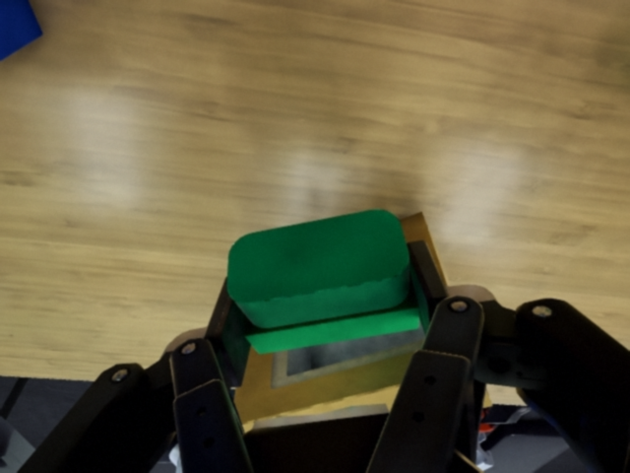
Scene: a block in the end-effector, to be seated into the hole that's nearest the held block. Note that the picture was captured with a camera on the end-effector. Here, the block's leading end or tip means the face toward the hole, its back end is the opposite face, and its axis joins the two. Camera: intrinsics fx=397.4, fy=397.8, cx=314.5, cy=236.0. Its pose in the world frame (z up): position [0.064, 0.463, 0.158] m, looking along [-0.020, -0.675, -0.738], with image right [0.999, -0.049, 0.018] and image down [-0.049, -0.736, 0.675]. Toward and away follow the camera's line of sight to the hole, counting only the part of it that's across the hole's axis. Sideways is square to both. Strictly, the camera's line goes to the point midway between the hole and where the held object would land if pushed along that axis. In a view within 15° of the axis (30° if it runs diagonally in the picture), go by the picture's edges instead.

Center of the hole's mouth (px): [351, 325]
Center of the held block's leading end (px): [332, 305]
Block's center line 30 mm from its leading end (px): [319, 268]
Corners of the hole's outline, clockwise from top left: [288, 315], [414, 275], [430, 337], [286, 376]
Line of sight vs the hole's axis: 39°
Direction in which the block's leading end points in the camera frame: [0.19, 0.57, 0.80]
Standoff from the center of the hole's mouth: 19.1 mm
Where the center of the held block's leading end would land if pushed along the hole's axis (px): [350, 329]
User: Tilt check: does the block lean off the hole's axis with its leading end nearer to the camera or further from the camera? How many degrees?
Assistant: Further, 18°
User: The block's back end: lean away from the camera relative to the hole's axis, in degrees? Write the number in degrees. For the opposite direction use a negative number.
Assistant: -18
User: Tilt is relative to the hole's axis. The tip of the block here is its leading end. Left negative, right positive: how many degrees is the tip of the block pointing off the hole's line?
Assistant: -8°
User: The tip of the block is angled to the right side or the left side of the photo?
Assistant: It is angled to the left side.
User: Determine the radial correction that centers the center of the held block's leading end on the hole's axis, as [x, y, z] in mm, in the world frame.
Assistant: [0.3, 0.1, -1.8]
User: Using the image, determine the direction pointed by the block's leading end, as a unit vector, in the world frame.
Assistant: [0.15, -0.97, -0.21]
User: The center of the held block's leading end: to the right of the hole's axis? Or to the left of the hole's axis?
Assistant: Left
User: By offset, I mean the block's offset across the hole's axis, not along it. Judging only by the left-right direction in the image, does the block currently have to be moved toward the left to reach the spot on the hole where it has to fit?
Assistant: No
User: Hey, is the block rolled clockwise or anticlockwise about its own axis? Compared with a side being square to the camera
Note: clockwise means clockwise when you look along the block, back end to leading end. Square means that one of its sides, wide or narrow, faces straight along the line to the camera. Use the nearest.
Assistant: Clockwise
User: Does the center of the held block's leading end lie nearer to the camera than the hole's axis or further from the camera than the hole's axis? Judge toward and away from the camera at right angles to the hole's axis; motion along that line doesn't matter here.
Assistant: Nearer
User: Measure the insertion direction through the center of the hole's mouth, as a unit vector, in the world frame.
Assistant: [0.41, -0.91, 0.00]
